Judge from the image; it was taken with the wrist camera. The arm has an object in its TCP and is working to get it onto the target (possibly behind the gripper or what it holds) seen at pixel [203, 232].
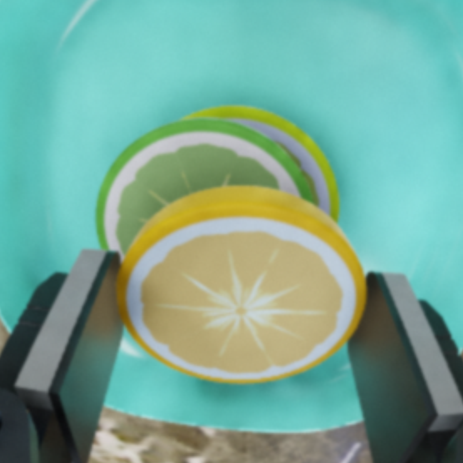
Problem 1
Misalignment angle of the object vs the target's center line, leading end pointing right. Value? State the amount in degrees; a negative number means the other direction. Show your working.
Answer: Leading end at (241, 284)
10 mm back along its center line: (241, 318)
If it were straight, that would be at (240, 311)
The difference has a component of 0.9 px right
At about 5.17 px/mm, that's 0.9 / 5.17 = 0.2 mm
Its tail end leans asin(0.2 / 10) = 1° that way, so its leading end points left
So: -1
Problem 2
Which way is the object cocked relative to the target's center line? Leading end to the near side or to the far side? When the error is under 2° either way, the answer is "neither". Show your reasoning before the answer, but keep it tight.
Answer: Leading end at (241, 284)
10 mm back along its center line: (241, 318)
If it were straight, that would be at (240, 311)
The difference has a component of 7.1 px to the far side
At about 4.15 px/mm, that's 7.1 / 4.15 = 1.7 mm
Its tail end leans asin(1.7 / 10) = 10° that way, so its leading end points to the near side
So: near side
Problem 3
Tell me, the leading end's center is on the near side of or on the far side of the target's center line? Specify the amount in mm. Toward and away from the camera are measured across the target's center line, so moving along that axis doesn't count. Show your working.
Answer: Leading end at (241, 284), target at (203, 232)
Gap along the axis ≈ 9.2 mm
Pushed straight on, it lands at (241, 262)
Its miss has a component of 26.6 px to the far side
Scale that way ≈ 3.92 px/mm
Offset = 26.6 / 3.92 = 6.8 mm
So: far side, 6.8 mm
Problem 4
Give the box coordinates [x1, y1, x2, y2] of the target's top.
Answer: [94, 121, 316, 322]
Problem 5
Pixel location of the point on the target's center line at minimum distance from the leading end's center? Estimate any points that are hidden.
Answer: (200, 252)
